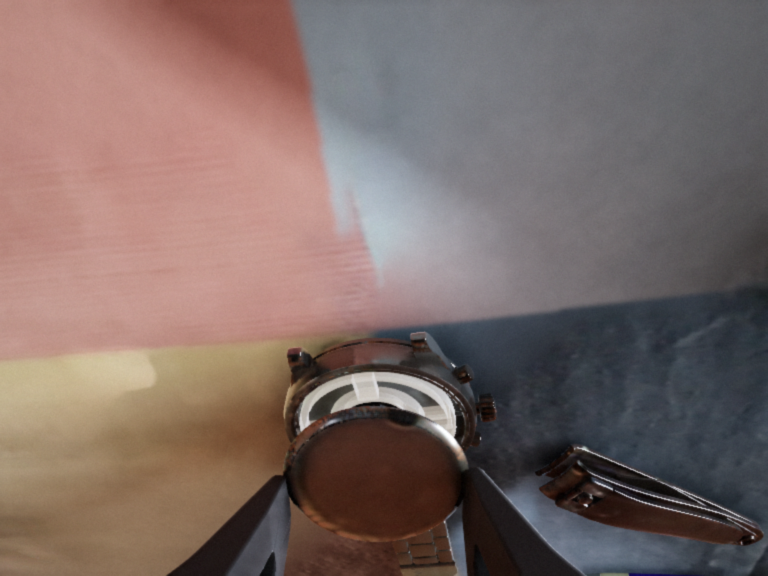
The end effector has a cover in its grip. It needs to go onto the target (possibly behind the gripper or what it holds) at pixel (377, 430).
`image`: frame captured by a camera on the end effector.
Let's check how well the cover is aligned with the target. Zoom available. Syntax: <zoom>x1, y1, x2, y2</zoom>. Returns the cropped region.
<zoom>240, 306, 510, 576</zoom>
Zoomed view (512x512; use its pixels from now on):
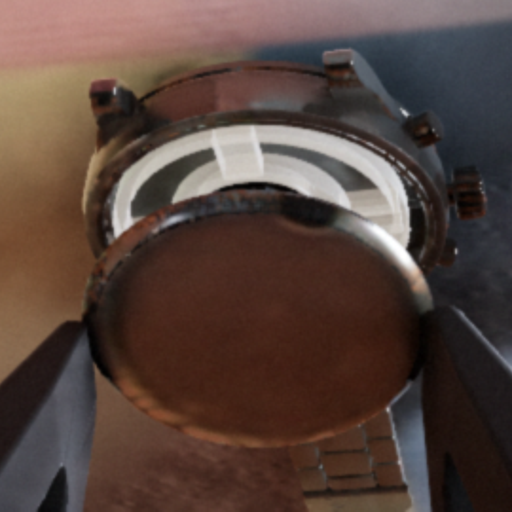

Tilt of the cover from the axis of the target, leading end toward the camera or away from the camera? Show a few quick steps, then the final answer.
If it were straight, the cover would be seen about 58° from end-on
It's seen about 48° from end-on
Its back end leans 58 - 48 = 10° toward the camera, so its leading end points away from the camera
Final answer: away
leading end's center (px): [258, 320]
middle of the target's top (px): [260, 236]
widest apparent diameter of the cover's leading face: 347 px
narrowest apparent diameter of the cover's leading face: 249 px
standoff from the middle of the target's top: 10.6 mm
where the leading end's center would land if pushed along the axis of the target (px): [261, 241]
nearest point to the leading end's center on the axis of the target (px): [257, 315]
